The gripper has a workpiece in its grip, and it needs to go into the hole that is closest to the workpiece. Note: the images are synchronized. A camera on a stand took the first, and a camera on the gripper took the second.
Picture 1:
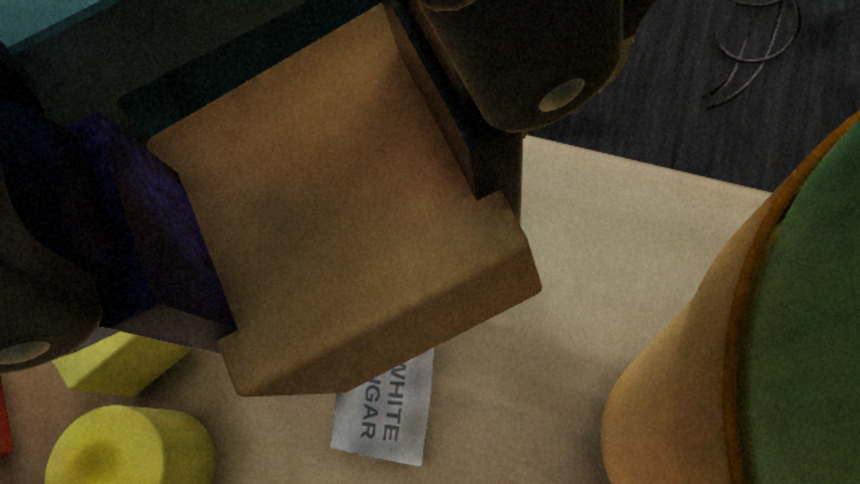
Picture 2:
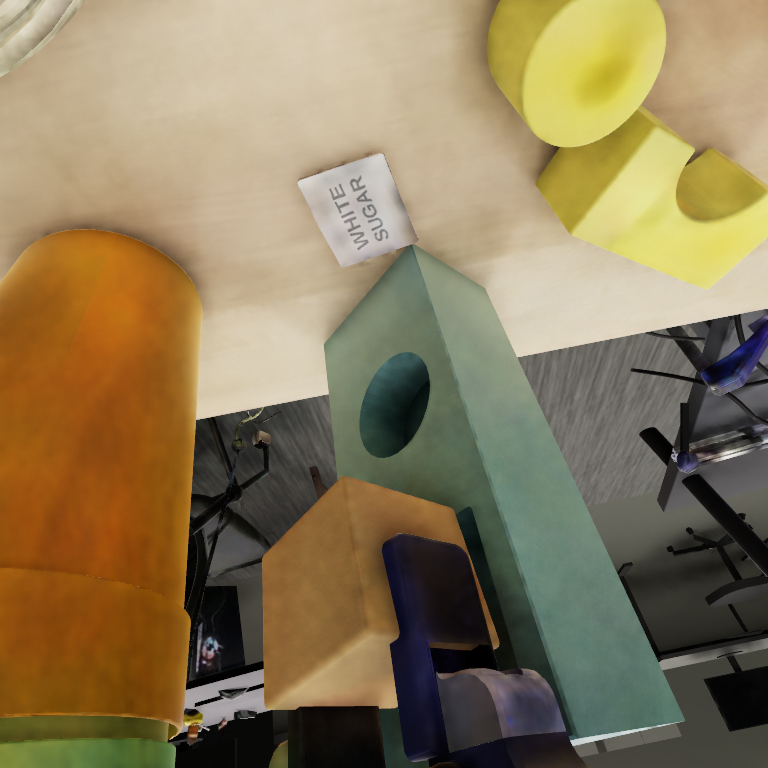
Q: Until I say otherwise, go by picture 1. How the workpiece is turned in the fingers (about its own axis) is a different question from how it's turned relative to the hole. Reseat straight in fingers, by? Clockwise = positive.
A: +6°

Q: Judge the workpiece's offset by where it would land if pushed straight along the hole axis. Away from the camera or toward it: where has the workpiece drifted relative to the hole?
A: Away from it

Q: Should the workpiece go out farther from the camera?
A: No

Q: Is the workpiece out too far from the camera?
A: Yes

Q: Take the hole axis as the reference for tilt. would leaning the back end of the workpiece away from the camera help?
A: no

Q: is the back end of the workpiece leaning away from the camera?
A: yes

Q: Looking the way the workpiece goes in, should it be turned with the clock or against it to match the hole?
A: With it
